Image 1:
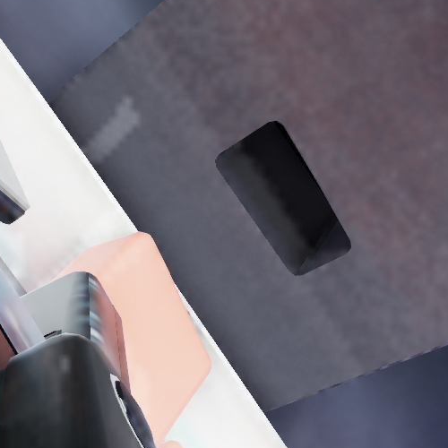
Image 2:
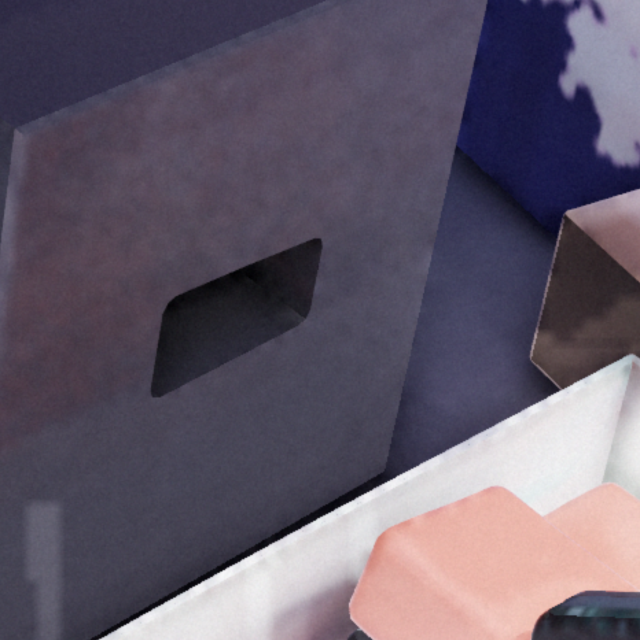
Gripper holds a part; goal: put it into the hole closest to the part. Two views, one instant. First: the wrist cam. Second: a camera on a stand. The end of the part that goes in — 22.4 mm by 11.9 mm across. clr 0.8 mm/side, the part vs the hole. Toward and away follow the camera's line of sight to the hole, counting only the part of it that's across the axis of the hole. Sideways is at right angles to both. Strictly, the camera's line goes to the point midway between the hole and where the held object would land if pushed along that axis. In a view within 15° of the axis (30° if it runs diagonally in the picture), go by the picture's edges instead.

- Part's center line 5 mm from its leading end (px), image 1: [138, 325]
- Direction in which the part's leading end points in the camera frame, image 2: [-0.74, -0.52, 0.42]
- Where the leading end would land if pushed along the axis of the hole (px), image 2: [211, 382]
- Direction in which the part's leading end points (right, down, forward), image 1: [0.46, -0.55, 0.70]
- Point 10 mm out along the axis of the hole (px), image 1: [264, 228]
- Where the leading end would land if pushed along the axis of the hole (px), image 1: [235, 213]
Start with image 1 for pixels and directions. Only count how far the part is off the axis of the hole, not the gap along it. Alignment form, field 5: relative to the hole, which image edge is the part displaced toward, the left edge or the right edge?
Left edge
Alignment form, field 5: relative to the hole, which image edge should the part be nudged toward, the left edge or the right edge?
Right edge
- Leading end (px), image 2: [421, 541]
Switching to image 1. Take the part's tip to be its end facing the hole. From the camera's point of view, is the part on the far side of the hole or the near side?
The far side
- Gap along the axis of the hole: 30.9 mm
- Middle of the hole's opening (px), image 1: [285, 201]
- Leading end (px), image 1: [155, 304]
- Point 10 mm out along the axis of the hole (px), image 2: [305, 361]
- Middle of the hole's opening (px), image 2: [238, 312]
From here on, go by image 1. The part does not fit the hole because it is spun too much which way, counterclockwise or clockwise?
clockwise
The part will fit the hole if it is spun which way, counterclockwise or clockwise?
counterclockwise
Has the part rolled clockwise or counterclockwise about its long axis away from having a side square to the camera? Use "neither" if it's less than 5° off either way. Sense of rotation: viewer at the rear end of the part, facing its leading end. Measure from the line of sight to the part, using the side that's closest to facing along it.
Clockwise
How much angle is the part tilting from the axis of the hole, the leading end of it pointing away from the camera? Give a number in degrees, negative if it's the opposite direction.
-4.2
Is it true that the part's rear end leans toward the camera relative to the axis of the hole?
No
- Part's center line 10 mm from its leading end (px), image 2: [495, 598]
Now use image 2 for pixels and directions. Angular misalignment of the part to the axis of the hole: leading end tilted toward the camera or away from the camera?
Toward
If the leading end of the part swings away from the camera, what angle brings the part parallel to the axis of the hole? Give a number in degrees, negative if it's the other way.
4.2
